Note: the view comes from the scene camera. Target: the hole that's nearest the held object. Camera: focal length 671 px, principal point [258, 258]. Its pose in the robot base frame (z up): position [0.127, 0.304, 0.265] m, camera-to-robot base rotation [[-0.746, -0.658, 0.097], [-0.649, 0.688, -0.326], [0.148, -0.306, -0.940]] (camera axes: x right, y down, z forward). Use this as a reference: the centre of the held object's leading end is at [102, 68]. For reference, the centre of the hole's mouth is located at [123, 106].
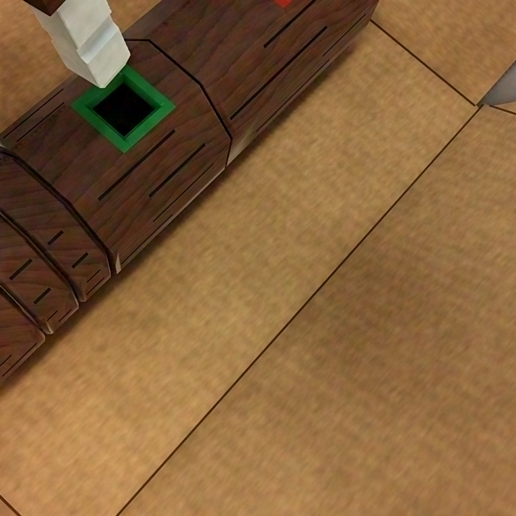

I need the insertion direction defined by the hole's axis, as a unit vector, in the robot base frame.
[0.00, 0.00, -1.00]

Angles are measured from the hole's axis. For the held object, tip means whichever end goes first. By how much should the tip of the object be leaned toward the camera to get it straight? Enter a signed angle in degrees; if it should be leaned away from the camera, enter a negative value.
-4°

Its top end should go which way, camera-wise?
Toward the camera.

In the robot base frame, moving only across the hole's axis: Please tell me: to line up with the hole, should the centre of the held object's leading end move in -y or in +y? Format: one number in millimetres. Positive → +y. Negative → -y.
-3.1

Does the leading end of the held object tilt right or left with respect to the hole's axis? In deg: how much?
14 deg right

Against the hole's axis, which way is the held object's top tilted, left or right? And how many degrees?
14 deg left

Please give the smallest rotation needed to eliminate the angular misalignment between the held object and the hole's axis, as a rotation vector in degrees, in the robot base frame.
[8, -12, 0]

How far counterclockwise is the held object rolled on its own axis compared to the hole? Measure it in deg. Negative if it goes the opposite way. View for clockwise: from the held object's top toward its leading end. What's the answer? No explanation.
5

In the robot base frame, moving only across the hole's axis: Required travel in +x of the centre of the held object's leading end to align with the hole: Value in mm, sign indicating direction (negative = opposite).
-3.2
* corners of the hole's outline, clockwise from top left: [87, 105], [122, 75], [158, 106], [123, 137]
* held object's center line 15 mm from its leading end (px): [82, 30]
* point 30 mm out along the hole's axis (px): [118, 41]

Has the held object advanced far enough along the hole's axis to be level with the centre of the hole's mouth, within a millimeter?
no
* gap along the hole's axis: 18.3 mm
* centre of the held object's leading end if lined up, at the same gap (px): [120, 69]
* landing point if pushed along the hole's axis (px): [107, 105]
